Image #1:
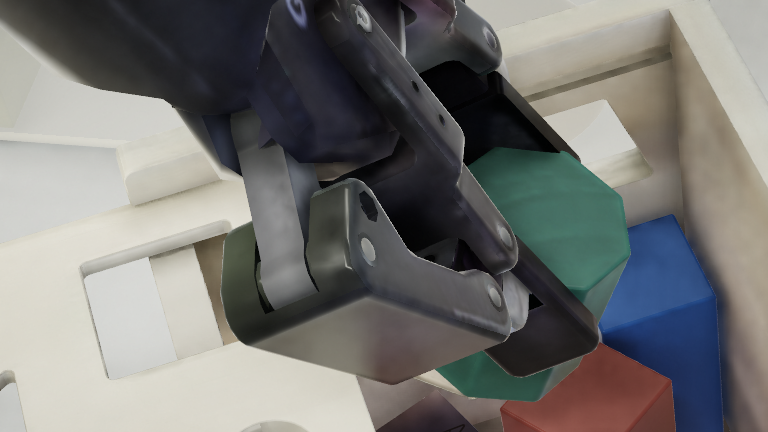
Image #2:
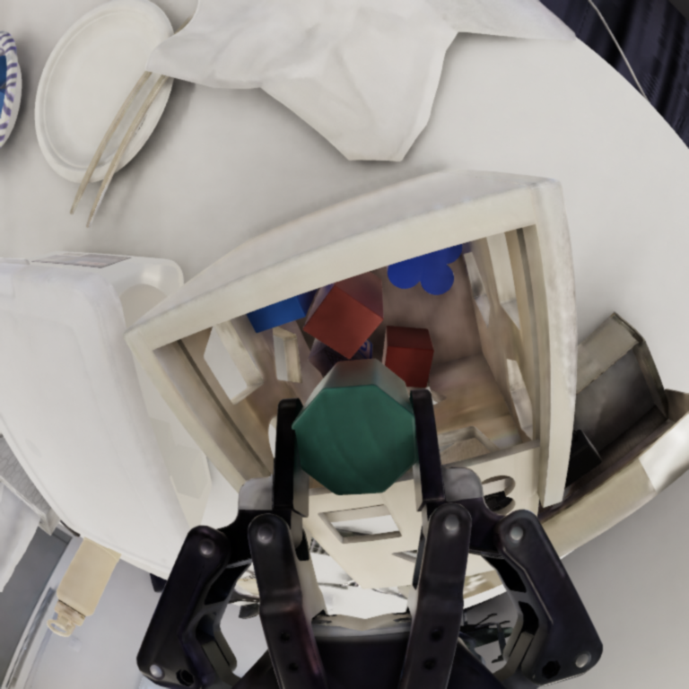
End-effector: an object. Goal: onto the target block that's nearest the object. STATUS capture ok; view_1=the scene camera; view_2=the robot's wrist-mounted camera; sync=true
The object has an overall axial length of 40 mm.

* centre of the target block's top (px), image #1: [585, 393]
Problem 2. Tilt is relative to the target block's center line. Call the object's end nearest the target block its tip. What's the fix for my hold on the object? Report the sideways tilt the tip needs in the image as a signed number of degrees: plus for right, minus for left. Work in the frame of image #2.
-3°
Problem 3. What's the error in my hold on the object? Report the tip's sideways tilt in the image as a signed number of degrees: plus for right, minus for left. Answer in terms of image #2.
3°
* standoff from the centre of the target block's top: 39.1 mm
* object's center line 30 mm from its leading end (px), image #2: [356, 432]
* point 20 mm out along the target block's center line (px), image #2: [338, 345]
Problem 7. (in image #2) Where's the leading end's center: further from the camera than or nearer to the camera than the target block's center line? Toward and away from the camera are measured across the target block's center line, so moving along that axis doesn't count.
further
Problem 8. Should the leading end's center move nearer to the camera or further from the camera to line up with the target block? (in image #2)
nearer
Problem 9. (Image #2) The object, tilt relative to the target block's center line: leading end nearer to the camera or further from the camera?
further
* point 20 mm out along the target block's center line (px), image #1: [578, 340]
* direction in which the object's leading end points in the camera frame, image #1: [-0.21, 0.64, 0.74]
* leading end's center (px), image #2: [360, 404]
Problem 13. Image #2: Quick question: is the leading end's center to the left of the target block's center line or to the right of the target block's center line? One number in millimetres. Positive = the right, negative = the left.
13.1
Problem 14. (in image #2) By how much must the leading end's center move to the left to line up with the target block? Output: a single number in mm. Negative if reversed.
13.1
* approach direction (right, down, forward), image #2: [0.09, -0.49, 0.87]
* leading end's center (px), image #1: [492, 329]
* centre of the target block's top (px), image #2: [342, 324]
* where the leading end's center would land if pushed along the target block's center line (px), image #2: [364, 355]
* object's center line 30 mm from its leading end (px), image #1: [528, 244]
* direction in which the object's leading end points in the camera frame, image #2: [0.10, -0.16, 0.98]
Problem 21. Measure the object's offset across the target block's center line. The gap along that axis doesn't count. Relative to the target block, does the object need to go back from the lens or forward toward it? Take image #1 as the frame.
Back from the lens, 8.6 mm.
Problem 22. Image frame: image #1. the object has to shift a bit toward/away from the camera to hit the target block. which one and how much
away, 8.6 mm
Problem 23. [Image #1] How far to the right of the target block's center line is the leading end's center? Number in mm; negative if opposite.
-18.6
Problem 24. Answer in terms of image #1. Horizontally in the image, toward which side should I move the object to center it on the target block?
The right.
